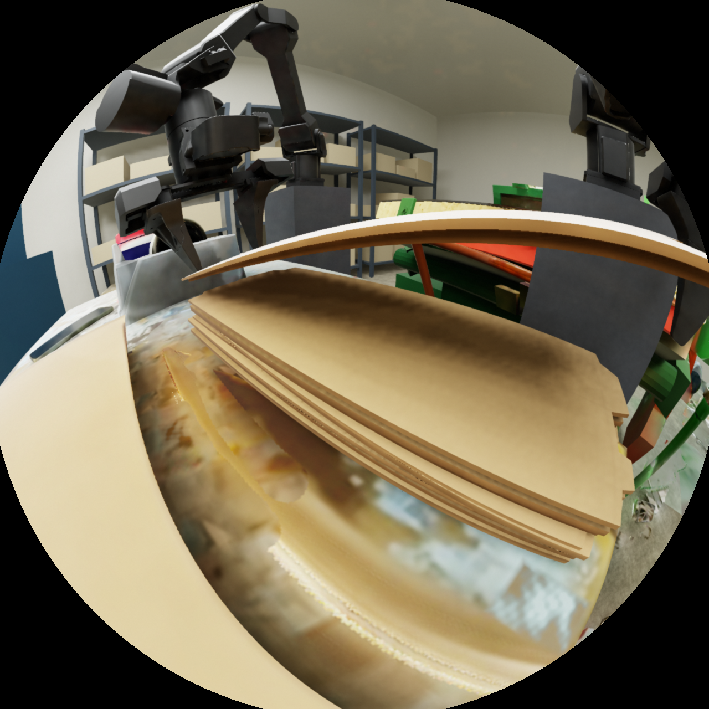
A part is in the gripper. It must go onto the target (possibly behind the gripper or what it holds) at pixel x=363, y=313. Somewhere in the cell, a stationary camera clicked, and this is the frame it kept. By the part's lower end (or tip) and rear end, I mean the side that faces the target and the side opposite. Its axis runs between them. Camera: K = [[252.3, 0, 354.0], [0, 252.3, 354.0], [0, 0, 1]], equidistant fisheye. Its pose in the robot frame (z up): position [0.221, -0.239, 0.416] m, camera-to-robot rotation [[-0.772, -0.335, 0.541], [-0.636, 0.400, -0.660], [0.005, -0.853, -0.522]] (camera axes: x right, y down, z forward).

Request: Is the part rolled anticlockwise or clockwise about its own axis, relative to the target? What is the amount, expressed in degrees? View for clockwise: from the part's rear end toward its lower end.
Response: 0°
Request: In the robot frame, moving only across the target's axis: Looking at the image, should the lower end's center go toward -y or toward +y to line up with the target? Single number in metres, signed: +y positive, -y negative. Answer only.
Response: 0.004
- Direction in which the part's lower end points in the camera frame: [0.20, 0.84, 0.50]
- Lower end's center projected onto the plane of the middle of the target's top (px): [358, 308]
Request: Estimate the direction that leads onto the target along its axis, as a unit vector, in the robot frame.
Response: [0.00, 0.00, -1.00]
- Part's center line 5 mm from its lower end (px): [357, 224]
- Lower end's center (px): [358, 232]
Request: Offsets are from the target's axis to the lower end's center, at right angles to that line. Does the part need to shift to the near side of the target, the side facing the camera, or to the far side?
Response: near
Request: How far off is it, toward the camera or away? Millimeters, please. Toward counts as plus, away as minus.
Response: -8 mm
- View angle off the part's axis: 87°
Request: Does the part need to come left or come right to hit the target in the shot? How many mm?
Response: Right, 3 mm
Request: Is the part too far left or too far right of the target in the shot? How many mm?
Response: Left, 3 mm
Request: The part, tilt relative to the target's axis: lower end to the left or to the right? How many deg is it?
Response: 12° right
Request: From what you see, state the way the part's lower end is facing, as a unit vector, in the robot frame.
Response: [-0.17, -0.12, -0.98]
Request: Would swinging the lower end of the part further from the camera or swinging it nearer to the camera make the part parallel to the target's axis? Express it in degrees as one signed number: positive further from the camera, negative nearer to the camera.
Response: 1
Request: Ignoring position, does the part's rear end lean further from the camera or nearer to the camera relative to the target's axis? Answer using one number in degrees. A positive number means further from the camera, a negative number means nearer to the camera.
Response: 1
